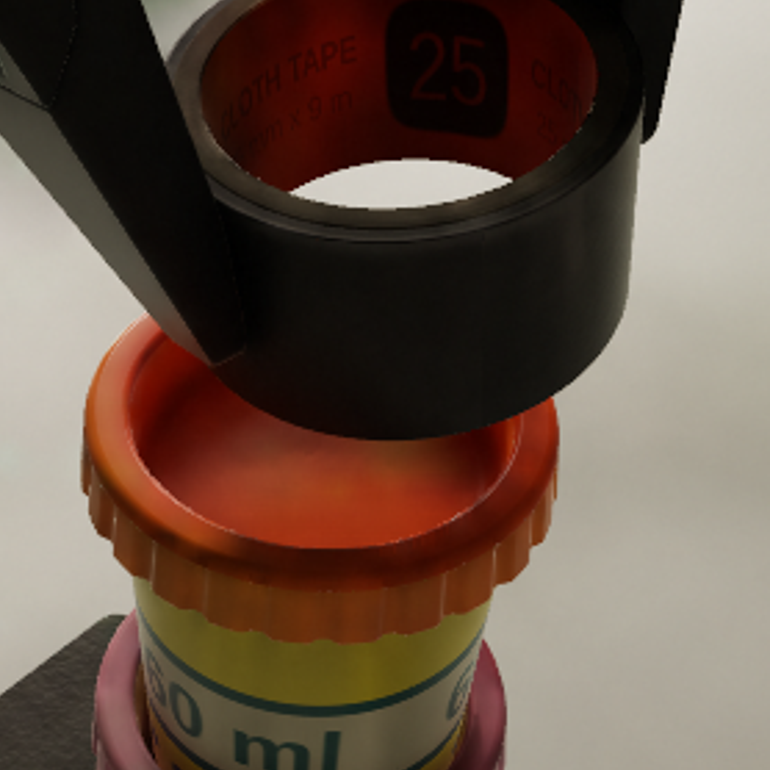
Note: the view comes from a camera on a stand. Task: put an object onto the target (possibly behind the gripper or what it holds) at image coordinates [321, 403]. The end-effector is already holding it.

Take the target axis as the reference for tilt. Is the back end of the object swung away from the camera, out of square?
No
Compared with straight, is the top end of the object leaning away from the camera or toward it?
Toward
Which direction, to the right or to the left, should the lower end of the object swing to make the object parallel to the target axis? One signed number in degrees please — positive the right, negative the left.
-6
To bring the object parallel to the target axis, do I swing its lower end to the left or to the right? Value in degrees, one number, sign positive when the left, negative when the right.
6
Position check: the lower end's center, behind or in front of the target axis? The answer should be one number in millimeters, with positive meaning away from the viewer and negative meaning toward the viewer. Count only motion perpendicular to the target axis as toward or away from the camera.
7
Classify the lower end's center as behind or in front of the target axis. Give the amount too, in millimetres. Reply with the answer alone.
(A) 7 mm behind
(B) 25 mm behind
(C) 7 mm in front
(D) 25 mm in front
A
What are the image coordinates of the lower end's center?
[402, 277]
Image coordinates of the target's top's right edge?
[561, 421]
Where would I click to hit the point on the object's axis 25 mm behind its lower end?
[393, 81]
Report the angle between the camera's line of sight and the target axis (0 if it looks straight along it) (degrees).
48°
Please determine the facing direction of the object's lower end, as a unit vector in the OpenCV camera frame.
[0.09, 0.70, 0.71]
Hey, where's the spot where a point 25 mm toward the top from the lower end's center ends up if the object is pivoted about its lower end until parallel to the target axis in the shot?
[421, 69]
